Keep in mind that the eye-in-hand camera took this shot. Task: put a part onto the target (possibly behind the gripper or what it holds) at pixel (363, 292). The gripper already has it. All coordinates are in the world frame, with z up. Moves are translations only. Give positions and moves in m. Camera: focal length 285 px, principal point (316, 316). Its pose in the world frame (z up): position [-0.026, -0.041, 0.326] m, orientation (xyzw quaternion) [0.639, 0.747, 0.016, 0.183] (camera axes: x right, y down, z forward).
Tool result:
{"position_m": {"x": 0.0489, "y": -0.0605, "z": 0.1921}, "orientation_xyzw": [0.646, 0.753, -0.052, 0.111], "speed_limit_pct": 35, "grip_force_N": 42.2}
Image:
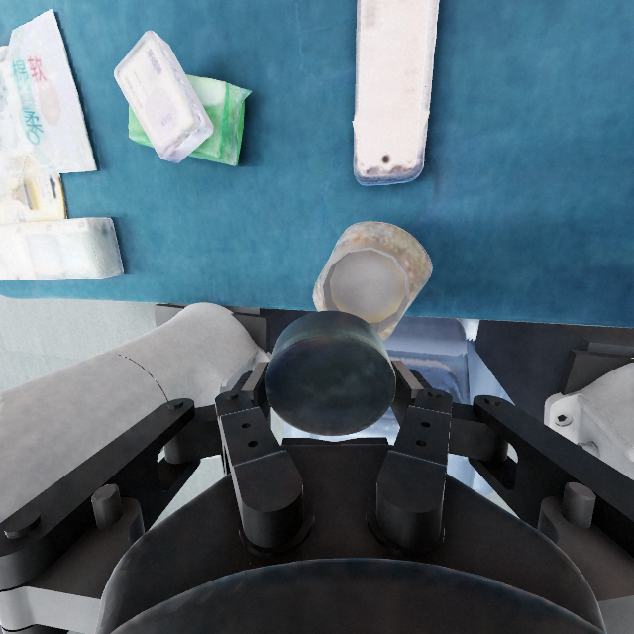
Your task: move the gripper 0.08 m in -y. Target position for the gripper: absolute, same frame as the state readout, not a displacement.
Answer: {"x": 0.0489, "y": -0.1405, "z": 0.1921}
